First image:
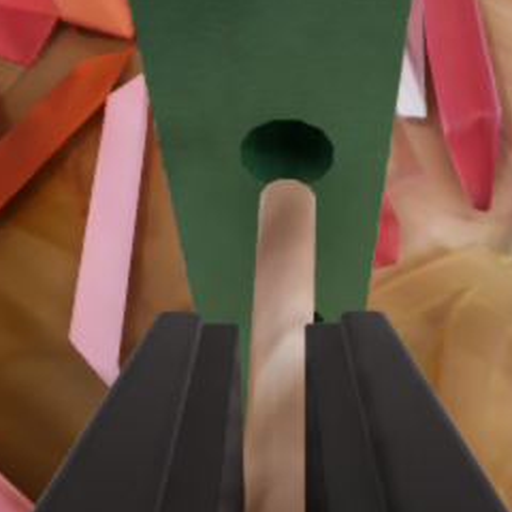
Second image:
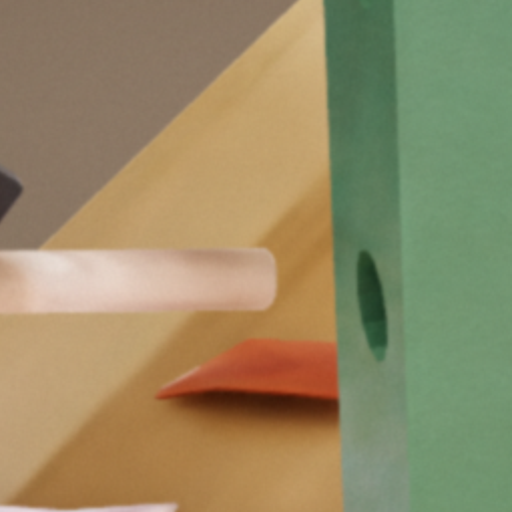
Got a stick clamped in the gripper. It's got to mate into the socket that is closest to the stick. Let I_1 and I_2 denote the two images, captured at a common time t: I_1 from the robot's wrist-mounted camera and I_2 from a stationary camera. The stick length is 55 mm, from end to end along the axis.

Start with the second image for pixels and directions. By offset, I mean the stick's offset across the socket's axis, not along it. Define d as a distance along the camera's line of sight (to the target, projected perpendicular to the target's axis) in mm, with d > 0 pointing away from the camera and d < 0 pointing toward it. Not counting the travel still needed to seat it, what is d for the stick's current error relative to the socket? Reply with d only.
-2.8
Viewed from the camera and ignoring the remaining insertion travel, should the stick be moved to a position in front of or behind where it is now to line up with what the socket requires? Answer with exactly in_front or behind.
behind
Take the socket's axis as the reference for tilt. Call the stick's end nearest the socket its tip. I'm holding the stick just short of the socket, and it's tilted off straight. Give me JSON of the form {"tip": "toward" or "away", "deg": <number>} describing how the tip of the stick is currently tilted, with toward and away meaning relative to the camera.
{"tip": "away", "deg": 3}
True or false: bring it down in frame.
True
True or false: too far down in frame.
False
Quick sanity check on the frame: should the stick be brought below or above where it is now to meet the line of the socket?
Below
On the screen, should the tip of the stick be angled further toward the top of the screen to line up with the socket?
Yes
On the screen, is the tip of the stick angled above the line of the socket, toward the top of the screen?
No
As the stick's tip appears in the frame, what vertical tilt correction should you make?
Tip tilted up
